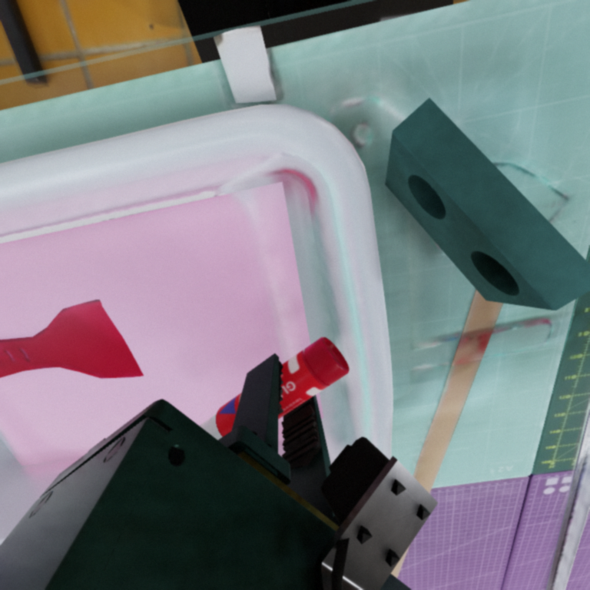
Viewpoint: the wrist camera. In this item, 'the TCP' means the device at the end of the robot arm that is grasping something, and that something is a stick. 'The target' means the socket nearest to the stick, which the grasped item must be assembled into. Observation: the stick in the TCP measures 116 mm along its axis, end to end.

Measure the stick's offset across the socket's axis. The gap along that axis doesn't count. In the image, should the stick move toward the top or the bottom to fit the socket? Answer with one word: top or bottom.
bottom

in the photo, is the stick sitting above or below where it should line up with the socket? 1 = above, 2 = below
1

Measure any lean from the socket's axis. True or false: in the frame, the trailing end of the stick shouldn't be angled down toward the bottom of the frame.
True

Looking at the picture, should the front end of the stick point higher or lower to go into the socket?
lower

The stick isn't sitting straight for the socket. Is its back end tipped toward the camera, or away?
Toward
